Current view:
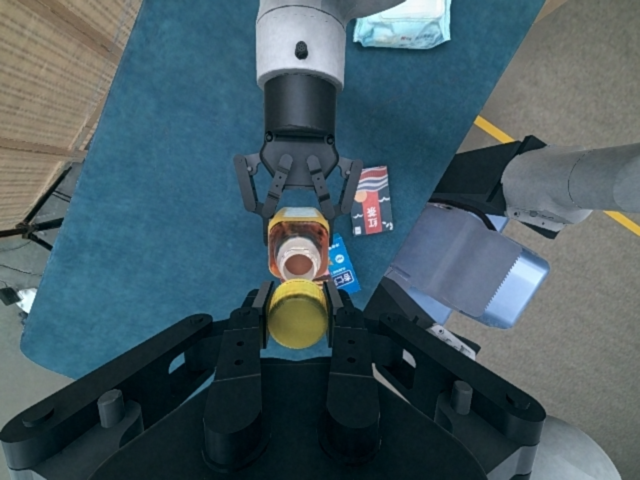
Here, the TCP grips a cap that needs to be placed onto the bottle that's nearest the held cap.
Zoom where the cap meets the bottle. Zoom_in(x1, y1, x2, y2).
zoom_in(230, 220, 360, 350)
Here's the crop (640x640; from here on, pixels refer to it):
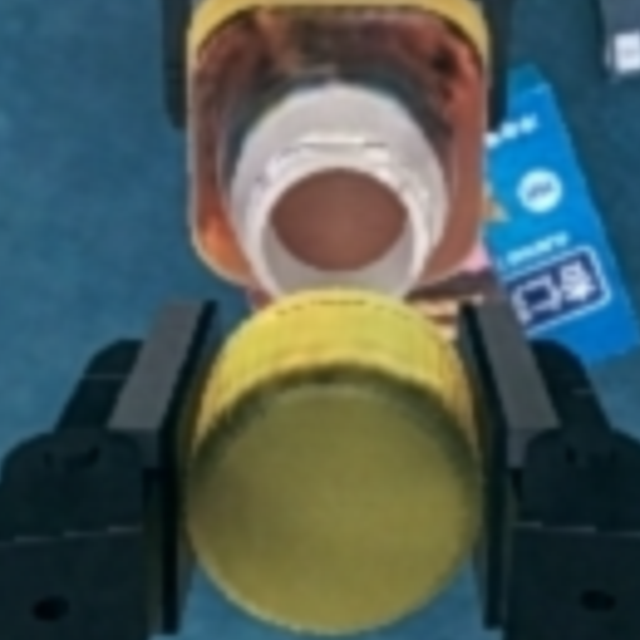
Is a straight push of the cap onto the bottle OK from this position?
Not yet. Tilt the cap's tail end 4 deg nearer to the camera, pivoting on its leading end. Move the cap 9.5 mm nearer to the camera. Then slide it straight on.
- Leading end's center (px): [338, 406]
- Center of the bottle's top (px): [339, 242]
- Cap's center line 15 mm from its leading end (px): [336, 479]
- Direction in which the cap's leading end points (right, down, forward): [-0.07, -0.28, 0.96]
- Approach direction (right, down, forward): [-0.08, -0.20, 0.98]
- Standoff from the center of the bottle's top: 32.2 mm
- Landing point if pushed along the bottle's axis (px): [339, 306]
